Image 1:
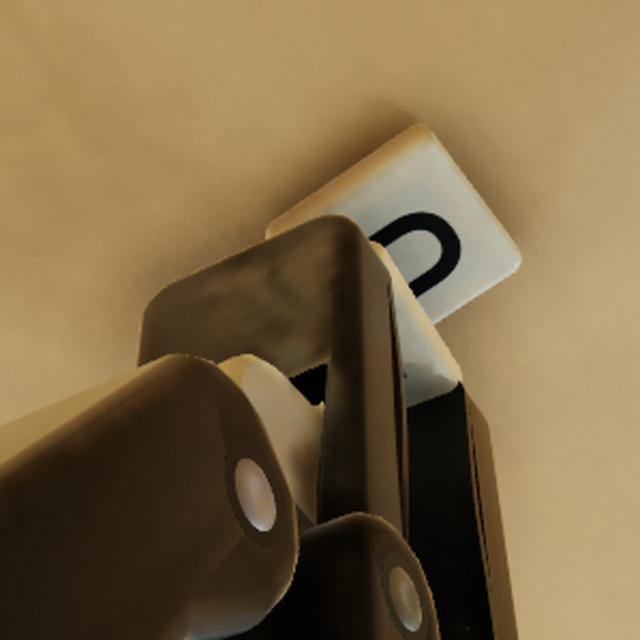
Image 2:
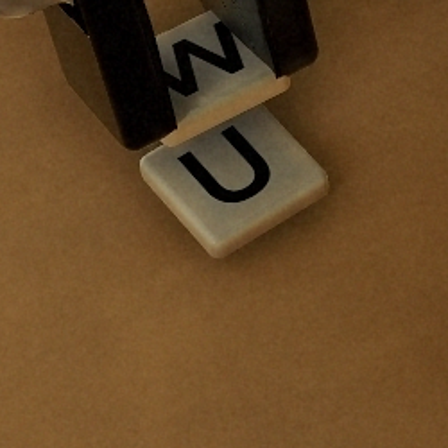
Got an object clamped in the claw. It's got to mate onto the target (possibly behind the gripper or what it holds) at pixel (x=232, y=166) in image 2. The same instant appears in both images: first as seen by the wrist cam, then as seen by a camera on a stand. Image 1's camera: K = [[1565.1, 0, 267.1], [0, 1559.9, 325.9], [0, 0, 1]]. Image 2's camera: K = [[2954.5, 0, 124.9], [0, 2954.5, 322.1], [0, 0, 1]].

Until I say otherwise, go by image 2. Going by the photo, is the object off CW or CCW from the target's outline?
It's off 6° CW.
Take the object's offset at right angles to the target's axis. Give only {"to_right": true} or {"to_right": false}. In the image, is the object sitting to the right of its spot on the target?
{"to_right": false}
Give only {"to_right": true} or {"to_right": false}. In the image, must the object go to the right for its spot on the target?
{"to_right": true}
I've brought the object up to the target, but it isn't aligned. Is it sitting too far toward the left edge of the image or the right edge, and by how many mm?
The left edge, 2.5 mm
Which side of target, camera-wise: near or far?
Far.
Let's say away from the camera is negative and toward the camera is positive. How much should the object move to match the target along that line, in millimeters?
+8.3 mm
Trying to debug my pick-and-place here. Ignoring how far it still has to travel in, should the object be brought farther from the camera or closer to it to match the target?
Closer
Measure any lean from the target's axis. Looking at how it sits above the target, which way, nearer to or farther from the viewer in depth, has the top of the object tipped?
Away from the viewer
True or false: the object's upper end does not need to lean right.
false
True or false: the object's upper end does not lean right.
true
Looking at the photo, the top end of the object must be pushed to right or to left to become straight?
right
